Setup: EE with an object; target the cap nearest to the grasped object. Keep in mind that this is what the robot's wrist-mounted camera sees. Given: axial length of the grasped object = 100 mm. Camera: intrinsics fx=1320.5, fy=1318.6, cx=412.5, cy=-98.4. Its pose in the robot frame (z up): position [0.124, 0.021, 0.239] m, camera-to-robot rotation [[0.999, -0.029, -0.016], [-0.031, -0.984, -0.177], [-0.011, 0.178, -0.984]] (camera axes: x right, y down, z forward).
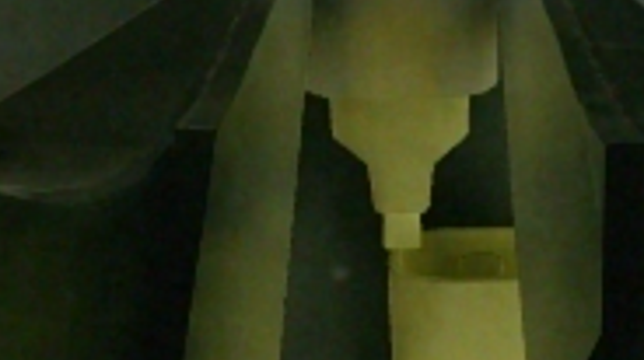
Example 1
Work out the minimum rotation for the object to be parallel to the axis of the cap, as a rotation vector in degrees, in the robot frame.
[-4, 0, 1]
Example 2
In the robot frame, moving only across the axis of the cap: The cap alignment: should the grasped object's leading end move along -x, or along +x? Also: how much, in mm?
+x, 9.9 mm
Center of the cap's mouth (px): (481, 253)
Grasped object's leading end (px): (402, 246)
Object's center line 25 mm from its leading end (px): (399, 58)
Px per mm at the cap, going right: 7.9
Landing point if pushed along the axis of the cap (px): (402, 263)
